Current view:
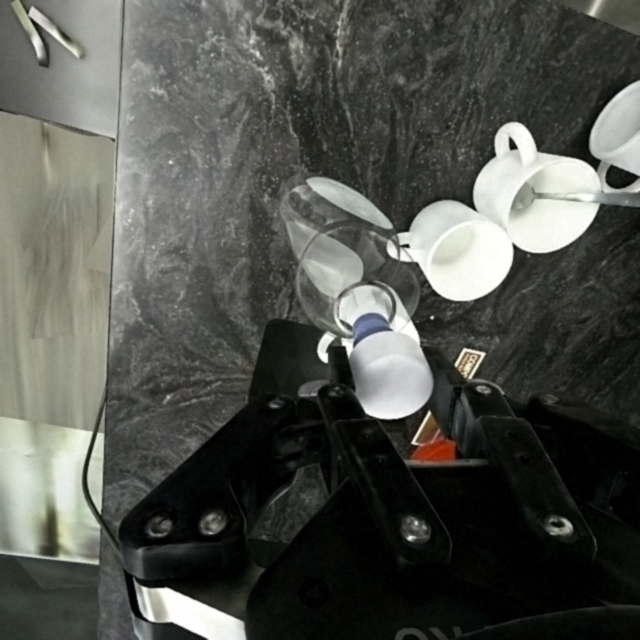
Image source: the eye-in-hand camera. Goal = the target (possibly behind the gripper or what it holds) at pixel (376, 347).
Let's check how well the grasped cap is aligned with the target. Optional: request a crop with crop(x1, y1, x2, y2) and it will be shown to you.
crop(340, 300, 460, 420)
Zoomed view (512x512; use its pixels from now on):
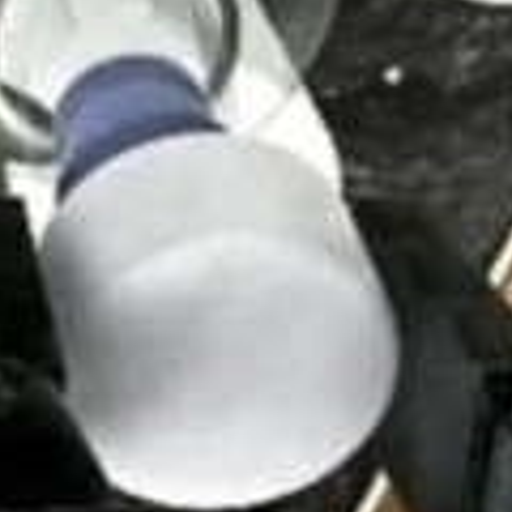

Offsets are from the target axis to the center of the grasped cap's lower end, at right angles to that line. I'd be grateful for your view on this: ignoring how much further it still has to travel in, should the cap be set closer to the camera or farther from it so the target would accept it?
closer
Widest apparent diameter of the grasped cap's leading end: 327 px
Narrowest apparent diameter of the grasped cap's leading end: 259 px
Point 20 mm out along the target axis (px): (191, 321)
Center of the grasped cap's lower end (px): (193, 269)
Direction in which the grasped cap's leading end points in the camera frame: [-0.05, -0.49, 0.87]
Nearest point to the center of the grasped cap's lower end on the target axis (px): (169, 248)
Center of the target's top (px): (155, 200)
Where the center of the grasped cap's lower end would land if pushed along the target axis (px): (178, 221)
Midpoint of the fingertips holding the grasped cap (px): (192, 281)
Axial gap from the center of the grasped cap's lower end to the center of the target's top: 8.4 mm
